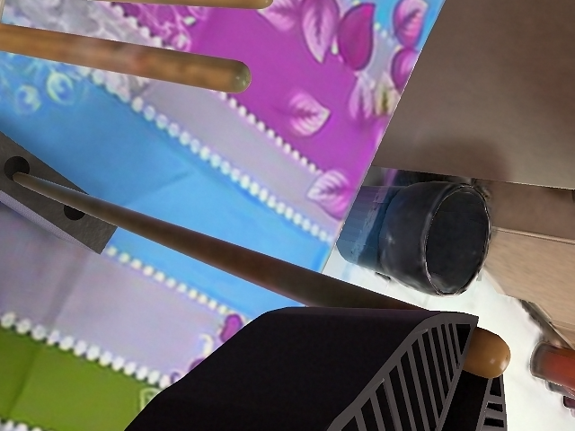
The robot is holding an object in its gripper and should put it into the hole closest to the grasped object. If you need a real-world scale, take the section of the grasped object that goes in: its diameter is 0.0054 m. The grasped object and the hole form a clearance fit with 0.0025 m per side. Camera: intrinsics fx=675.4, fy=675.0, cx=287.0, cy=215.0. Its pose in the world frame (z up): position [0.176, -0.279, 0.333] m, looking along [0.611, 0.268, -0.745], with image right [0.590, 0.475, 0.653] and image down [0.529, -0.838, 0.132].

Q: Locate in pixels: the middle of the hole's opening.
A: (16, 168)
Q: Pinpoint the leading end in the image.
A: (16, 176)
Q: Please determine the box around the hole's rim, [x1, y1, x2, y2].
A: [3, 156, 29, 181]
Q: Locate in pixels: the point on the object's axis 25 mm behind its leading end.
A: (36, 184)
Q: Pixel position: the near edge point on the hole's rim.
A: (4, 165)
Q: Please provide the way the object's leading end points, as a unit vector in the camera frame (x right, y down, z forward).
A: [-0.61, -0.16, 0.77]
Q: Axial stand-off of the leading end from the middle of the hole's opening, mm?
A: 2.1 mm
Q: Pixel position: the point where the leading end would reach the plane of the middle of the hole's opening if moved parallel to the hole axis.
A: (14, 176)
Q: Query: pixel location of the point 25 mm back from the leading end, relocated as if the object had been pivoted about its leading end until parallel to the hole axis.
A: (39, 182)
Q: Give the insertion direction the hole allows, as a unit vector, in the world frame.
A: [0.00, 0.00, -1.00]
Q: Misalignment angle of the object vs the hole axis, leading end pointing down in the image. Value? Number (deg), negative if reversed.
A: -2
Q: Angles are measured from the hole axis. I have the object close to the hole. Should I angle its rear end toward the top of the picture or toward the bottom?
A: Top
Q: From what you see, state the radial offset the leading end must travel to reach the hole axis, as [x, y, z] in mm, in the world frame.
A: [-1.0, 3.0, 0.0]
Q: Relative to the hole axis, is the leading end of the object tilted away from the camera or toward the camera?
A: Away
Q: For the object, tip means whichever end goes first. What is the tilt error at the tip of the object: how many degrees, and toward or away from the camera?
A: 2° away from the camera
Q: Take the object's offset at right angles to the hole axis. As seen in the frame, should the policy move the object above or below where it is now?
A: Above
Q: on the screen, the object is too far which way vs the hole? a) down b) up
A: a
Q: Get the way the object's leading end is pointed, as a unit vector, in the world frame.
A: [0.03, 0.05, -1.00]
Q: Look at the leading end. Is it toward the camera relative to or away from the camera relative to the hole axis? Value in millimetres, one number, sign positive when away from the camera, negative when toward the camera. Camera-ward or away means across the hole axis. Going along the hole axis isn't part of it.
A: -0.1
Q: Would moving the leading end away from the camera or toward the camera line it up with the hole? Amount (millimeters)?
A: 0.1 mm away
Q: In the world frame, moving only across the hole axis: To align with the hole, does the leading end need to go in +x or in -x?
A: -x
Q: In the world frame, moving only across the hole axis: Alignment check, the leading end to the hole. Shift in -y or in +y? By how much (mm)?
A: 3.0 mm +y
